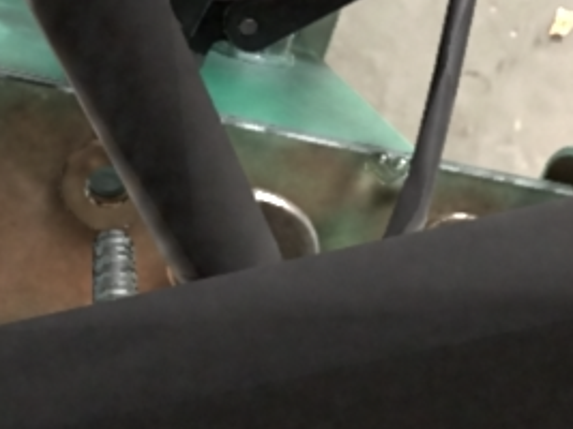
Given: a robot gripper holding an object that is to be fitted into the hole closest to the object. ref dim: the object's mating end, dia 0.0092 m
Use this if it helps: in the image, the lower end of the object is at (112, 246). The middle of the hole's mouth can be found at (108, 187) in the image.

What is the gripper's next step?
Tilt the object's rear end 3° nearer to the camera, pivoting on its leading end. Shift the object 1.6 mm nearer to the camera. Then push it straight in.
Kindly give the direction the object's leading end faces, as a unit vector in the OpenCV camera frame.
[-0.02, -0.52, 0.86]
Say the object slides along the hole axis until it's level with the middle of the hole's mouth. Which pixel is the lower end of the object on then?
(110, 193)
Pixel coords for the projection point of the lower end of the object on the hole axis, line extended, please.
(111, 239)
